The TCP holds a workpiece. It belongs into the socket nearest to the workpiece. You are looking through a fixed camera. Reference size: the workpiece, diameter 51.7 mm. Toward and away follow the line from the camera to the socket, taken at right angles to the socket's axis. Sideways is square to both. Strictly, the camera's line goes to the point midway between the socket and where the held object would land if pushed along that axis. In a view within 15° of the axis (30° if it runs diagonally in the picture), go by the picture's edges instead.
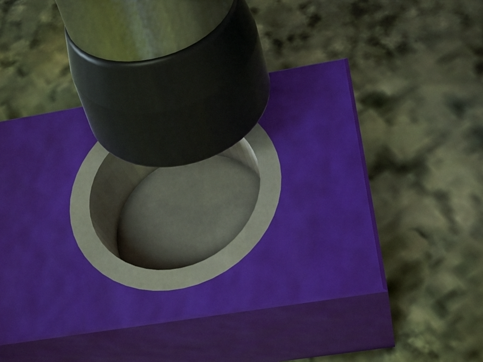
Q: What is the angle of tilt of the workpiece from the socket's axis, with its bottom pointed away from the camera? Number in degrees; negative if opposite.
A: -8
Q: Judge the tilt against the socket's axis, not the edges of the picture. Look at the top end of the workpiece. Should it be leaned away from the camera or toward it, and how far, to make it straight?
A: Toward the camera, 8 degrees
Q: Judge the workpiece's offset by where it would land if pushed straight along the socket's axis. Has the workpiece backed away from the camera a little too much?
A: Yes
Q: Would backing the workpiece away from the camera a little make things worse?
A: Yes
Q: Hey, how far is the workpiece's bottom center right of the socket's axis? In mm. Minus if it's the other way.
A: +14
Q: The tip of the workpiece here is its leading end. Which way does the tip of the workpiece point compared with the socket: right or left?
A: Left
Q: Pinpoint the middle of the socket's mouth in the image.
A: (173, 188)
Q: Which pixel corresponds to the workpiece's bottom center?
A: (180, 100)
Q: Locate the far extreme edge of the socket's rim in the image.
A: (142, 125)
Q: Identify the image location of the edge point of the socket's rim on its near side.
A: (208, 258)
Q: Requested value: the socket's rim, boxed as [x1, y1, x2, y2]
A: [89, 114, 259, 269]
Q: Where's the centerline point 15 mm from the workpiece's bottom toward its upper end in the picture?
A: (167, 60)
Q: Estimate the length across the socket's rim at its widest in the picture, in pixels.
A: 177
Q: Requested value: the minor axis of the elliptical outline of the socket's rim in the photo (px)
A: 147
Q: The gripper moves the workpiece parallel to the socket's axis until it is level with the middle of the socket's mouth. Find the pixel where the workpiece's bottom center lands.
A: (208, 161)
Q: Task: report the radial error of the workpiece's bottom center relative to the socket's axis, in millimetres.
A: 14
